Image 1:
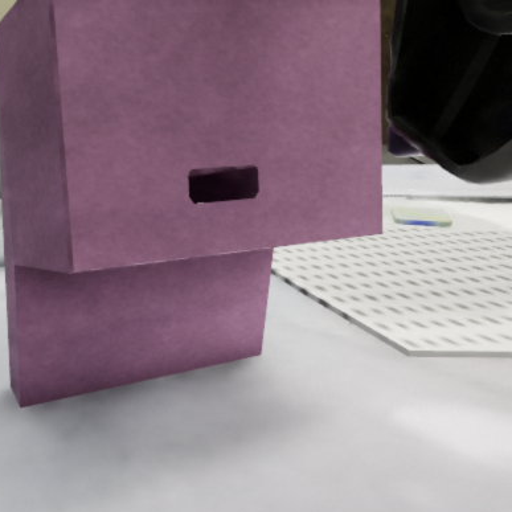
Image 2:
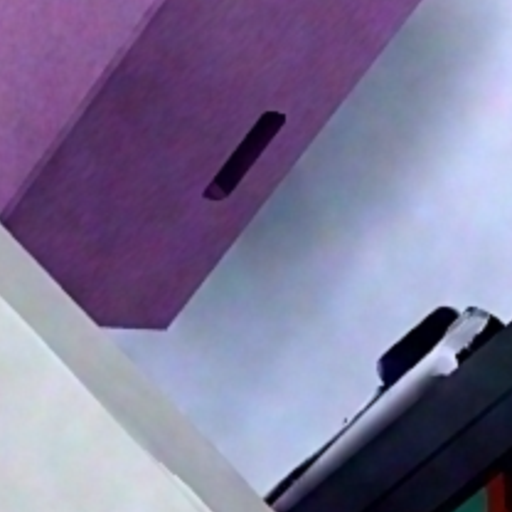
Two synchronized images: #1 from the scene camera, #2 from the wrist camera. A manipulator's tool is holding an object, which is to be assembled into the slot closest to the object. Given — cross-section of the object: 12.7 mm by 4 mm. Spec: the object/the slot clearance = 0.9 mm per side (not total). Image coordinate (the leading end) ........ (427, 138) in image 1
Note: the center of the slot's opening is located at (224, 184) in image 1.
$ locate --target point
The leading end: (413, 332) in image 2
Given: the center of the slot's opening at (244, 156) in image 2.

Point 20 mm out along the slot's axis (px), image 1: (320, 171)
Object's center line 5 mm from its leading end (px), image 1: (469, 130)
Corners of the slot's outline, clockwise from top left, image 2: (266, 109), (289, 116), (224, 201), (199, 197)
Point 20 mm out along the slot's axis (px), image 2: (343, 260)
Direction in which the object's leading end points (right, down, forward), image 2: [-0.54, -0.78, 0.31]
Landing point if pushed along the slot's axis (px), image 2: (238, 150)
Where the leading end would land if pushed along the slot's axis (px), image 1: (227, 170)

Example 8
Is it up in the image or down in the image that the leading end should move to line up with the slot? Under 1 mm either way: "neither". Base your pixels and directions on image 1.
Down

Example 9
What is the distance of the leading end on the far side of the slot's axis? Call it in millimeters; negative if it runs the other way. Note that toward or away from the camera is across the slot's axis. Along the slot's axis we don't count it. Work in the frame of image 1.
1

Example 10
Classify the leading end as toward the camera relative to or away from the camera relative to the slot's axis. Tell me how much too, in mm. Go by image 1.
1 mm away

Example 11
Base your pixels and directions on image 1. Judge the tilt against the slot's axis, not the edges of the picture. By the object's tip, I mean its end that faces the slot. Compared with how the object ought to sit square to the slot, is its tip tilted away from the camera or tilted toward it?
Away from the camera

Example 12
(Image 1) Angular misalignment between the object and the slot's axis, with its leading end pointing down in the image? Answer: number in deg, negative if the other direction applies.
1.2

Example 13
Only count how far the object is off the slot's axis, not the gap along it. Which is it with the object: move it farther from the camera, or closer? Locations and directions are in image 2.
Move it farther from the camera, 2 mm.

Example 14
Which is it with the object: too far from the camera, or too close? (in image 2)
Too close to the camera, 2 mm.

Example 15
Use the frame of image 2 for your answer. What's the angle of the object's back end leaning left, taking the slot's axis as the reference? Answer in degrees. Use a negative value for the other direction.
9.1
